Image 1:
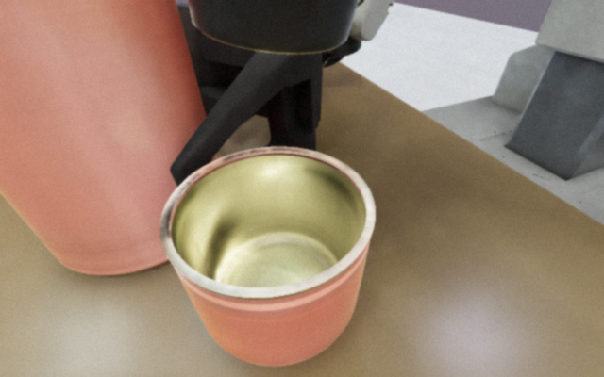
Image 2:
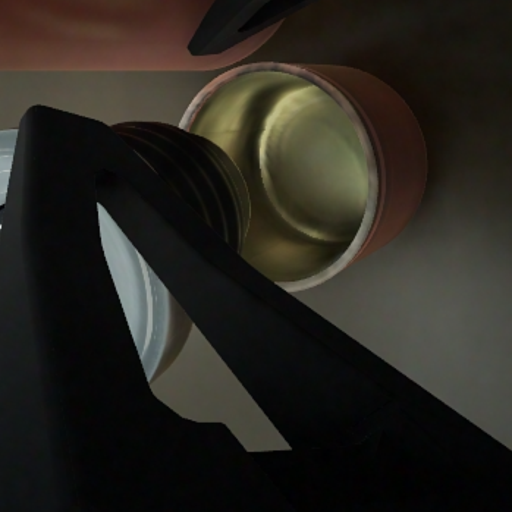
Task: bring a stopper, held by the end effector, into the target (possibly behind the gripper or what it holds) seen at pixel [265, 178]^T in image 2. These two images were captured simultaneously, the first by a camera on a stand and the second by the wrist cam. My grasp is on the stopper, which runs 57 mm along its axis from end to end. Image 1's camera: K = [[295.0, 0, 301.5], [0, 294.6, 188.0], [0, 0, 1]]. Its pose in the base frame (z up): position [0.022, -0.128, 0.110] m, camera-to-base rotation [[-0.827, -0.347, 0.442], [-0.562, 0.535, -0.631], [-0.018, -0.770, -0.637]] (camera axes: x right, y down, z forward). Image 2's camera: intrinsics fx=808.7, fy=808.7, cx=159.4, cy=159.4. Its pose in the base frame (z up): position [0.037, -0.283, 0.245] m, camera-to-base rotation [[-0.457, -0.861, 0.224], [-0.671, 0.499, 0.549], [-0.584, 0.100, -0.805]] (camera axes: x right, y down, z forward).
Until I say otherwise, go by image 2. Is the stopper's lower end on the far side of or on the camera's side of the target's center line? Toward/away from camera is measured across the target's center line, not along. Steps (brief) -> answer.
Image 2: leading end at (185, 201), target at (265, 178)
Image 1: leading end at (272, 28), target at (269, 200)
Let g be the gap along the axis, d the offset away from image 2's camera, and s the offset downward in image 2
s ≈ 0.7 mm
In image 2 it looks 18.4 mm out along the axis: 0.49 g + 0.87 d = 18.4
In image 1 it looks 36.3 mm out along the axis: 0.75 g - 0.33 d - 0.58 s = 36.3
Solving: g = 46.7 mm, d = -5.1 mm
Final answer: camera's side

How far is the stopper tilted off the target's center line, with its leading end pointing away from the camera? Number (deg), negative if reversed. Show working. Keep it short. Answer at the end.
If it were straight, the stopper would be seen about 35° from end-on
It's seen about 31° from end-on
Its back end leans 35 - 31 = 4° towards the camera, so its leading end points away from the camera
Final answer: 4

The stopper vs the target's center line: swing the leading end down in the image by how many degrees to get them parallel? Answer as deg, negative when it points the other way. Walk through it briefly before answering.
Leading end at (185, 201)
30 mm back along its center line: (114, 238)
If it were straight, that would be at (100, 223)
The difference has a component of 18.1 px down in the image
At about 5.15 px/mm, that's 18.1 / 5.15 = 3.5 mm
Its back end leans asin(3.5 / 30) = 7° that way, so its leading end points up in the image
Final answer: 7
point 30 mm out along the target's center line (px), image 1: (258, 109)
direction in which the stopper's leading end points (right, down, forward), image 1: [-0.12, 0.74, 0.67]
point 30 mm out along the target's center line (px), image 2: (206, 193)
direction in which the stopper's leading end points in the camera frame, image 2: [0.49, -0.20, 0.85]
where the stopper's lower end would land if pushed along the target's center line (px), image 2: (281, 177)
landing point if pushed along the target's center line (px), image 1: (284, 195)
